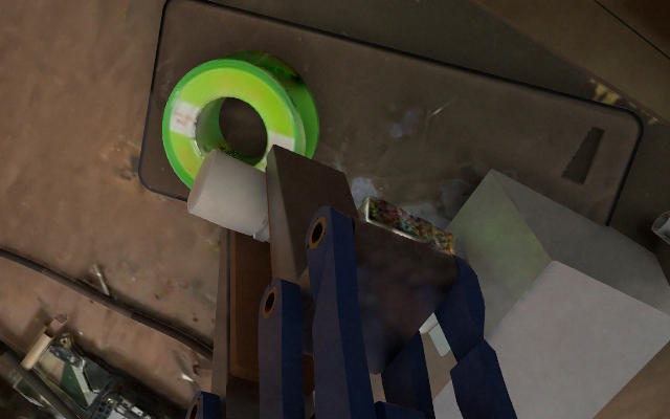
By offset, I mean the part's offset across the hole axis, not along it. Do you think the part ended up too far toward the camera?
No

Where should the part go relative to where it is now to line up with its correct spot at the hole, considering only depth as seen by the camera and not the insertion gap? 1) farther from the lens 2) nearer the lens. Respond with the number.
2

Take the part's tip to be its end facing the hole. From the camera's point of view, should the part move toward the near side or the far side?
Toward the near side.

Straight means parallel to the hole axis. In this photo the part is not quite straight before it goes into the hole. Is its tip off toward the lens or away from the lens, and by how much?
Toward the lens, 4°

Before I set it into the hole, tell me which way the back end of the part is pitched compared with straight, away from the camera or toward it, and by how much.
Away from the camera by 4°

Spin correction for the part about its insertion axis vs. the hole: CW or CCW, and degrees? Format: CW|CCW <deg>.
CCW 17

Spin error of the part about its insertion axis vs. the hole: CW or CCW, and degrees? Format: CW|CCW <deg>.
CW 17

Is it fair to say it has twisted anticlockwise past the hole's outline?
No

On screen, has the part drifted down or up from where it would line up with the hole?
Up

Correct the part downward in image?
Yes

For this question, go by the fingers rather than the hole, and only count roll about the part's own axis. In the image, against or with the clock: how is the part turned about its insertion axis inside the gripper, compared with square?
with the clock

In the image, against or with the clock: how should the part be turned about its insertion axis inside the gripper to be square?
against the clock
